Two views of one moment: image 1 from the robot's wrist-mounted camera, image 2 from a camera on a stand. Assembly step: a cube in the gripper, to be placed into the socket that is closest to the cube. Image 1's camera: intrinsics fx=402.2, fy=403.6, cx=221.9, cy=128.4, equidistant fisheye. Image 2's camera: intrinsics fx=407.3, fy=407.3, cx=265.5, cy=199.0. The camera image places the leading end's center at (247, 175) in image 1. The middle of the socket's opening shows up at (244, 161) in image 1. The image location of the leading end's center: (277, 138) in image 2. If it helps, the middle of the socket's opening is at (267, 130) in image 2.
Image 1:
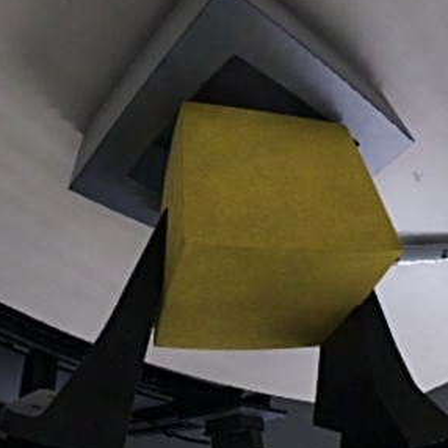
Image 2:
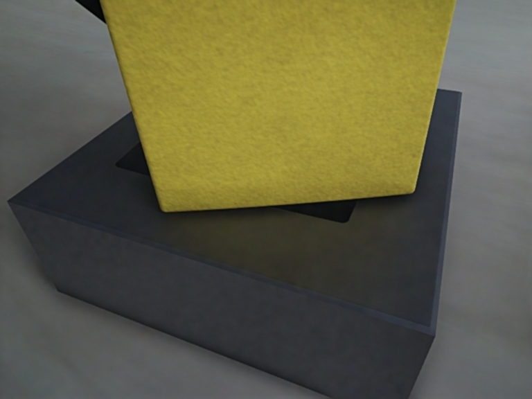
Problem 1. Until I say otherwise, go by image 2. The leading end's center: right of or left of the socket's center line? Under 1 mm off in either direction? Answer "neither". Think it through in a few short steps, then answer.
Leading end at (277, 138), socket at (267, 130)
Gap along the axis ≈ 0.7 mm
Pushed straight in, it lands at (277, 140)
Its miss has a component of 9.7 px right
Scale that way ≈ 3.33 px/mm
Offset = 9.7 / 3.33 = 2.9 mm
So: right

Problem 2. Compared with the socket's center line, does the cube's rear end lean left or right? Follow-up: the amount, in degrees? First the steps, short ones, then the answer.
Leading end at (277, 138)
30 mm back along its center line: (274, 33)
If it were straight, that would be at (276, 33)
The difference has a component of 1.8 px left
At about 4.07 px/mm, that's 1.8 / 4.07 = 0.4 mm
Its rear end leans asin(0.4 / 30) = 1° that way, so its leading end points right
So: left, 1°

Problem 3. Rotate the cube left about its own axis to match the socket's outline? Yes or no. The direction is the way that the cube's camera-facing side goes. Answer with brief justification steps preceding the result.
Across its leading end, its midline runs from (171, 146) to (382, 131)
Matched to the socket, that would run from (186, 122) to (385, 158)
So it's rolled about 26° right
So: yes

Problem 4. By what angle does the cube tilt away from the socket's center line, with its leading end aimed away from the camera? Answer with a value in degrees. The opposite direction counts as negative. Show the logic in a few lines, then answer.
Leading end at (277, 138)
30 mm back along its center line: (274, 33)
If it were straight, that would be at (276, 33)
The difference has a component of 0.1 px toward the camera
At about 1.33 px/mm, that's 0.1 / 1.33 = 0.1 mm
Its rear end leans asin(0.1 / 30) = 0° that way
So: 0

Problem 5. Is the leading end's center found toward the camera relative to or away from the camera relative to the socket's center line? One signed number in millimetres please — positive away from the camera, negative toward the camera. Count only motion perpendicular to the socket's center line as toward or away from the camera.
-6.1

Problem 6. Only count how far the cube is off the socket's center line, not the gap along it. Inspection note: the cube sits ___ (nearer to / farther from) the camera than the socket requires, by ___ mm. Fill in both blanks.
Nearer to, 6.1 mm
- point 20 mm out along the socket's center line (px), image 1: (251, 200)
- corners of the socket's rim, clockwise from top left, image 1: (231, 49), (362, 144), (252, 236), (123, 176)
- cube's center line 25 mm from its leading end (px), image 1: (254, 225)
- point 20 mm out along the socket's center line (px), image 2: (266, 66)
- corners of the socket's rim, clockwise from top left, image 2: (109, 166), (220, 74), (396, 100), (350, 227)
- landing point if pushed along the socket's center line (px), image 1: (246, 174)
